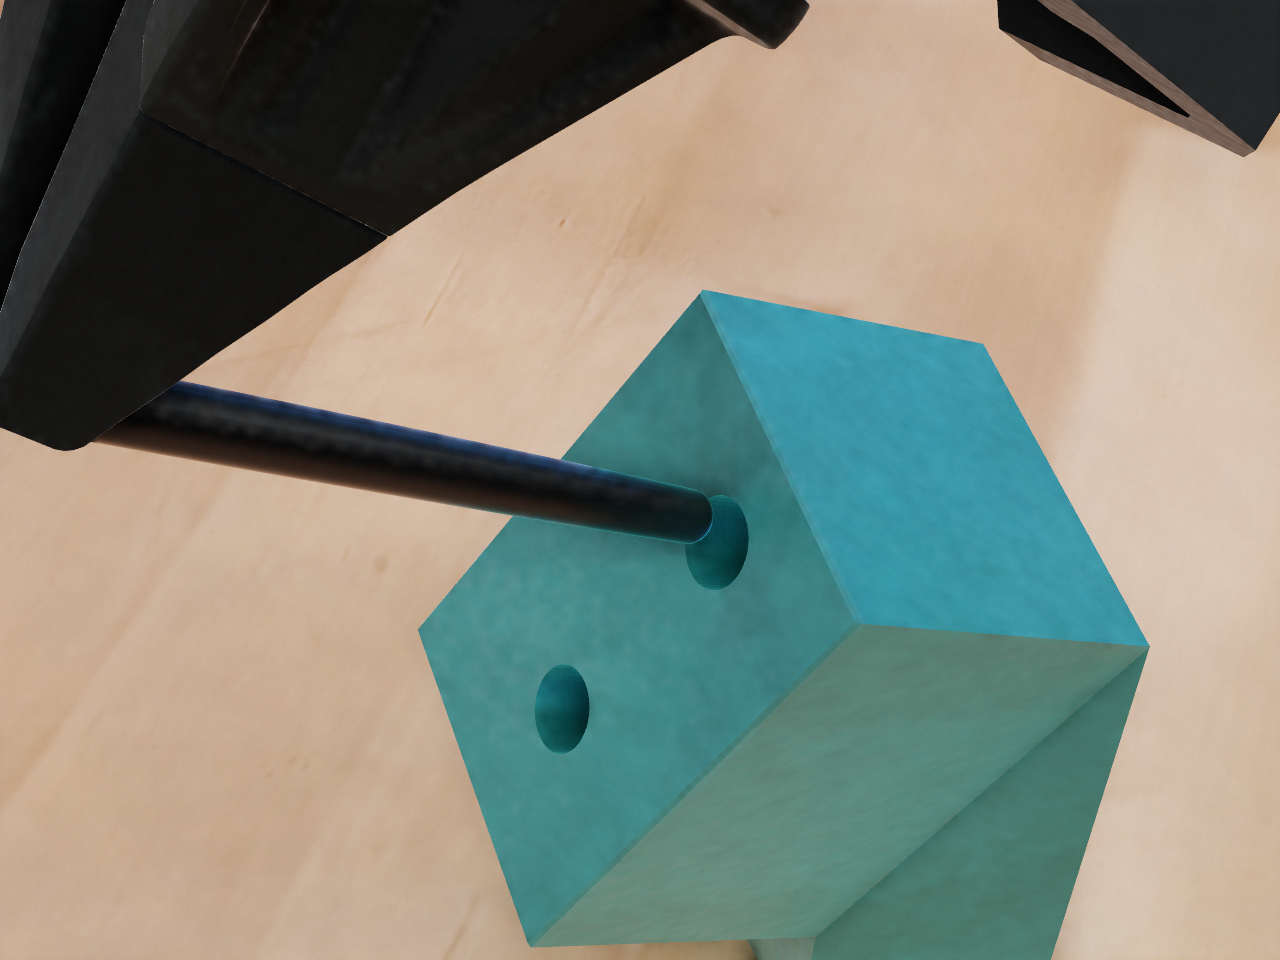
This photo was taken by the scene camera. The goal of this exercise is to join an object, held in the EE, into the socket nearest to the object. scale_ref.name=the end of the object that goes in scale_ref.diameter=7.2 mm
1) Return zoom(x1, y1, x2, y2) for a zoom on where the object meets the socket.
zoom(490, 340, 840, 690)
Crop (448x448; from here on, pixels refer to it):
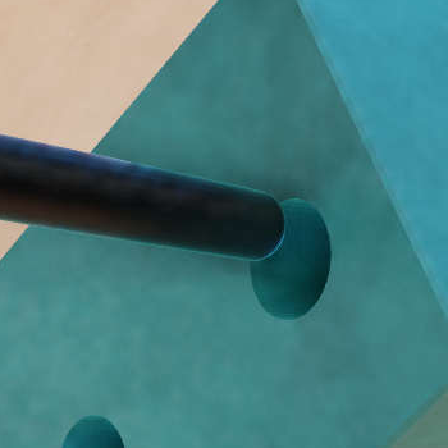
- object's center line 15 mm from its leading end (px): (147, 205)
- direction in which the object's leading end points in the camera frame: [0.74, 0.15, 0.65]
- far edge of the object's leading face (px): (246, 226)
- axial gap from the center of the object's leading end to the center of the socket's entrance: 2.0 mm
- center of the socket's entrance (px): (289, 259)
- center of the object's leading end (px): (269, 228)
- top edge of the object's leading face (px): (274, 194)
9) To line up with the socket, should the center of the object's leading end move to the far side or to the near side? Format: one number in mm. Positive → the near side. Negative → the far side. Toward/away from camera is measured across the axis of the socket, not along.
1.0
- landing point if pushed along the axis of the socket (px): (285, 230)
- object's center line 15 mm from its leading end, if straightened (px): (143, 214)
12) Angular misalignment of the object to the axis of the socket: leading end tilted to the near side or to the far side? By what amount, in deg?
far side, 1.9°
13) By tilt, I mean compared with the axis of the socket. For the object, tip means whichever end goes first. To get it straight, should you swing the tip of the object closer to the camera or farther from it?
closer
